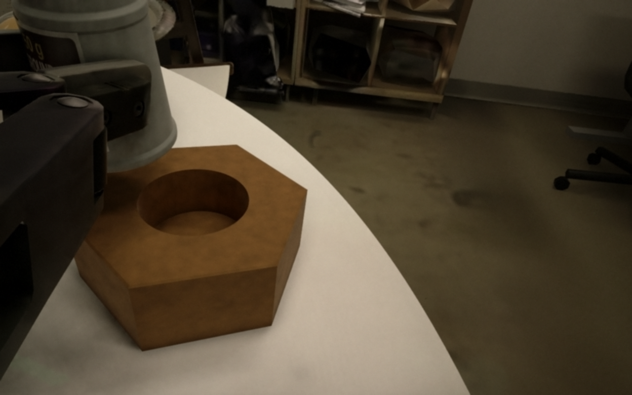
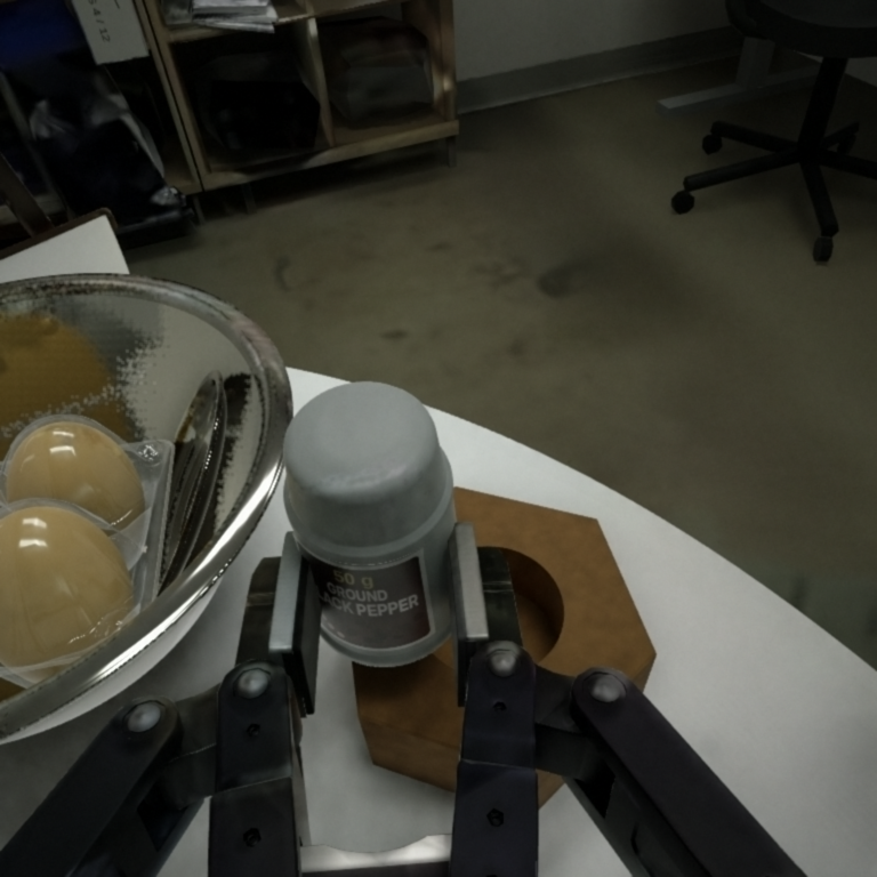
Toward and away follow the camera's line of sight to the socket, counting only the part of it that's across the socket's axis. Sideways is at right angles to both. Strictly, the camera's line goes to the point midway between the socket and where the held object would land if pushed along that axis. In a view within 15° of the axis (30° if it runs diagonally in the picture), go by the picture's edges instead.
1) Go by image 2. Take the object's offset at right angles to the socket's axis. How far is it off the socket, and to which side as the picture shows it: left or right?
28.8 mm to the left
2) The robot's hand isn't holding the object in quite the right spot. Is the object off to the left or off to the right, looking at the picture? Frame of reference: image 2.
It's off to the left.
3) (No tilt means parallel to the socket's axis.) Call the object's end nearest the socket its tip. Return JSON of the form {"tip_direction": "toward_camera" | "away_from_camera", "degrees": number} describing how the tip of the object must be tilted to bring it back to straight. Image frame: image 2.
{"tip_direction": "toward_camera", "degrees": 5}
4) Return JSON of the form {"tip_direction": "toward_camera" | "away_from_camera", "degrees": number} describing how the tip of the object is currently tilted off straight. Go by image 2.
{"tip_direction": "away_from_camera", "degrees": 5}
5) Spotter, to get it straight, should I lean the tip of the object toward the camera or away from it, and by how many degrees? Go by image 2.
Toward the camera, 5°
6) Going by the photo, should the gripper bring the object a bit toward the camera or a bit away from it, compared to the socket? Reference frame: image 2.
A bit away from the camera, 5.6 mm.
